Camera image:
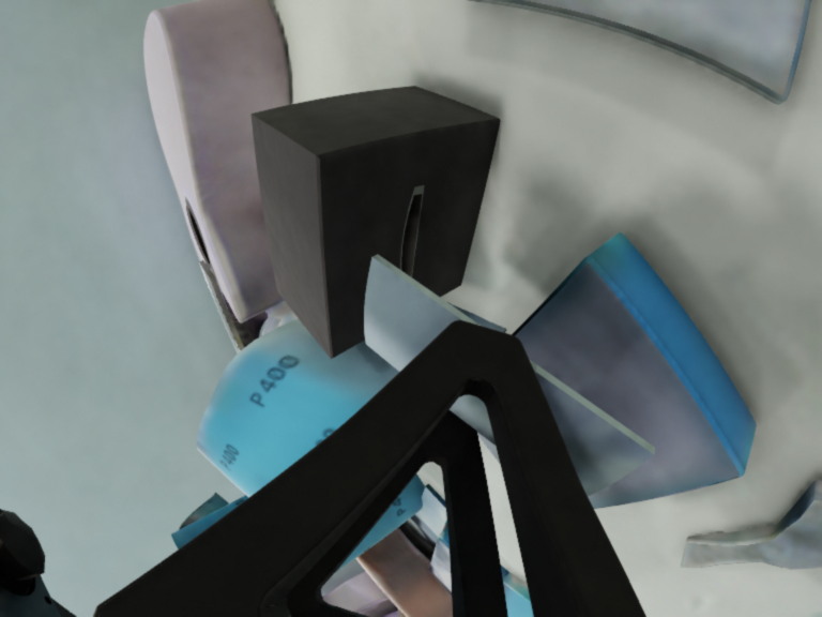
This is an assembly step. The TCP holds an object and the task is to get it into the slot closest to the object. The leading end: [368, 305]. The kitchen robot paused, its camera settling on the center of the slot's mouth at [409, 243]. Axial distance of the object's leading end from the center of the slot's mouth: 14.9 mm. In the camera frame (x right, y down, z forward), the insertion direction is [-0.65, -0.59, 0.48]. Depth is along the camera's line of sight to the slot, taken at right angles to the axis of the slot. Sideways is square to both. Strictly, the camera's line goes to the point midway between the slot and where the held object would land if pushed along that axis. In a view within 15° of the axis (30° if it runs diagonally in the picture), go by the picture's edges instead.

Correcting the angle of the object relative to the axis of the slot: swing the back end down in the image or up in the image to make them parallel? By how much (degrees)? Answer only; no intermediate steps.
Down, 6°
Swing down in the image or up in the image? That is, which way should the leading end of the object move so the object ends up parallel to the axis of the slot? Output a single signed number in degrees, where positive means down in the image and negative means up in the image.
-6
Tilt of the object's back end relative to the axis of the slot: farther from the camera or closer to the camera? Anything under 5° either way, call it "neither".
Farther
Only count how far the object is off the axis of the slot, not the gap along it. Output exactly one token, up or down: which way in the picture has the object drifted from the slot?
down
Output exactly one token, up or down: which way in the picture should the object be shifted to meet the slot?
up
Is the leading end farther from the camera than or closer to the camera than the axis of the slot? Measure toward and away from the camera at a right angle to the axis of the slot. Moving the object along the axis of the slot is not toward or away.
Closer
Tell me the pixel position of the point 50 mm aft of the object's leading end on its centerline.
[527, 422]
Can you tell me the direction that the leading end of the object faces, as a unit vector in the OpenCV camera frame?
[-0.76, -0.55, 0.35]
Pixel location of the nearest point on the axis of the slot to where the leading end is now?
[441, 269]
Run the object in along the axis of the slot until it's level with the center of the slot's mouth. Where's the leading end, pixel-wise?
[338, 274]
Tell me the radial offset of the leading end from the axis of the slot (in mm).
27.0 mm
